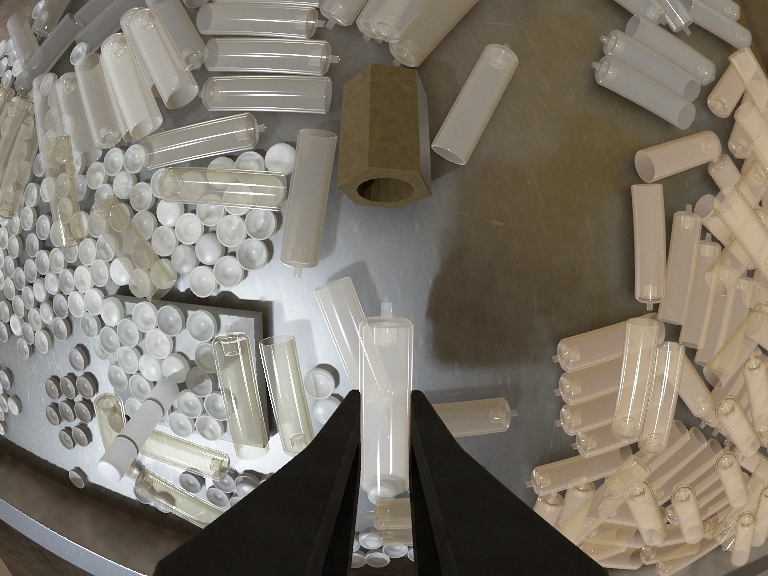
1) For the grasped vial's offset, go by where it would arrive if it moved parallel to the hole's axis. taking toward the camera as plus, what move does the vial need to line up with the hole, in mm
-3.1 mm

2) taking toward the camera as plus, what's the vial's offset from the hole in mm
+3.1 mm

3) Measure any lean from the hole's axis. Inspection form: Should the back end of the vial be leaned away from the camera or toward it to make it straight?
The back end should be leaned 14° toward the camera.

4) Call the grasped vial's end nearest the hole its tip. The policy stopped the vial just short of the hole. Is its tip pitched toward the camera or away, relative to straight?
Its tip is pitched toward the camera.
